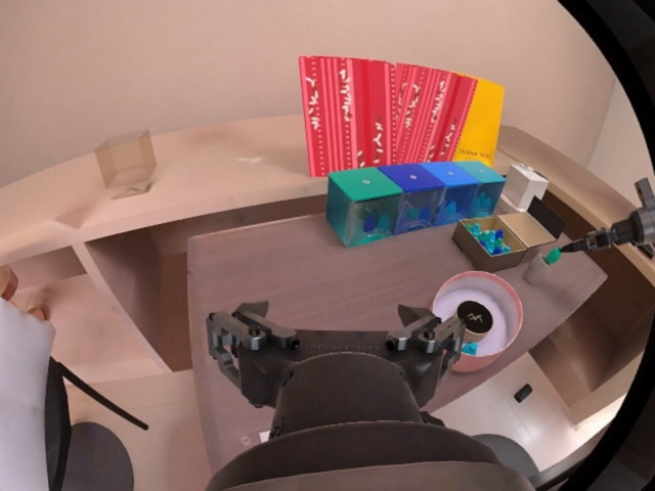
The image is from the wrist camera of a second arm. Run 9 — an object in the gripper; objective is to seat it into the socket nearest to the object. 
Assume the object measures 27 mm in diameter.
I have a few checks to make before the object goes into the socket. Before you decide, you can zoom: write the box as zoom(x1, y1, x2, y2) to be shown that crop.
zoom(480, 200, 590, 310)
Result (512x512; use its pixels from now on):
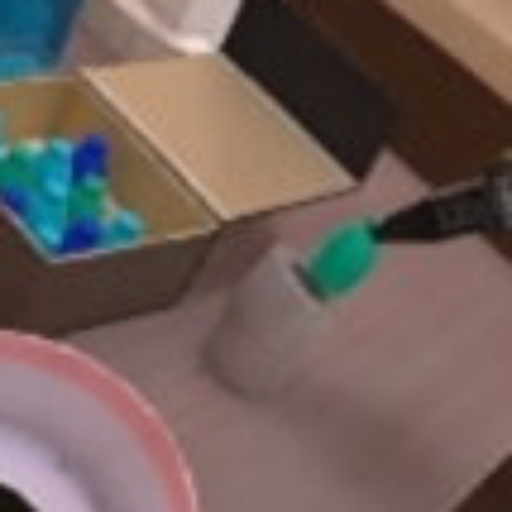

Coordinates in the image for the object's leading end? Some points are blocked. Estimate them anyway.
(323, 280)

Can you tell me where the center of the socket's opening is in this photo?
(309, 281)

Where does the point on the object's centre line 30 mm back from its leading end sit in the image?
(366, 239)

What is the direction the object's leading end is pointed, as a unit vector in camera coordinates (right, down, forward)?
[-0.36, 0.65, 0.67]

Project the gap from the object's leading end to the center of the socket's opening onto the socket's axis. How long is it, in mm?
6.5 mm

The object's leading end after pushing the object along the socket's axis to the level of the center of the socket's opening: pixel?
(314, 289)

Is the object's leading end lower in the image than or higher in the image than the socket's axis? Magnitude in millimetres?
Hard to tell from this view: somewhere between 4.0 mm higher and 6.0 mm lower. I'd look again from closer, or from another side.
